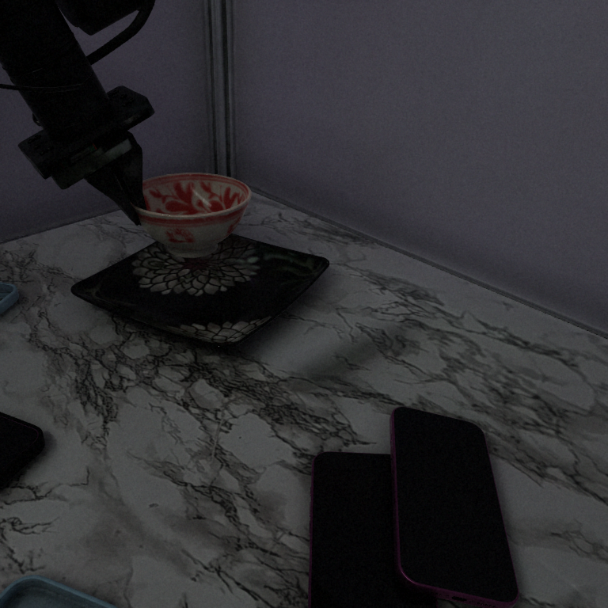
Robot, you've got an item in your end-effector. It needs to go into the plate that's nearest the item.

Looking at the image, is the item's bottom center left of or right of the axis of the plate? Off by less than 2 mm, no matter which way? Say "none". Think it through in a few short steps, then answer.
Bottom at (192, 247), plate at (207, 276)
Gap along the axis ≈ 29.2 mm
Pushed straight in, it lands at (194, 273)
Its miss has a component of 12.6 px left
Scale that way ≈ 1.0 px/mm
Offset = 12.6 / 1.0 = 12.6 mm
Answer: Left
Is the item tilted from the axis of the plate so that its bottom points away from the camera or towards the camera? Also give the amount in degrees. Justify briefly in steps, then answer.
If it were straight, the item would be seen about 64° from end-on
It's seen about 65° from end-on
Its back end leans 65 - 64 = 1° away from the camera, so its bottom points towards the camera
Answer: 1° towards
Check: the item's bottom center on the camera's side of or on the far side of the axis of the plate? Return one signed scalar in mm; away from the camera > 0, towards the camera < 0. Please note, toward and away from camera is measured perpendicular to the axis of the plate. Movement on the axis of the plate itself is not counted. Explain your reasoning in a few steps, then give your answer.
Bottom at (192, 247), plate at (207, 276)
Gap along the axis ≈ 29.2 mm
Pushed straight in, it lands at (194, 273)
Its miss has a component of 4.1 px away from the camera
Scale that way ≈ 0.47 px/mm
Offset = 4.1 / 0.47 = 8.7 mm
Answer: 8.7
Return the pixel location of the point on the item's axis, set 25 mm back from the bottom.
(191, 223)
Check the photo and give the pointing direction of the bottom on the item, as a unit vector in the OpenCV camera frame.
[-0.03, 0.86, 0.50]
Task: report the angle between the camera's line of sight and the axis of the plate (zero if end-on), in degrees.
62
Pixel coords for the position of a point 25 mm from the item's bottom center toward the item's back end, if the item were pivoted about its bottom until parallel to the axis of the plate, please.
(191, 224)
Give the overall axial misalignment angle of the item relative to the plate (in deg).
1
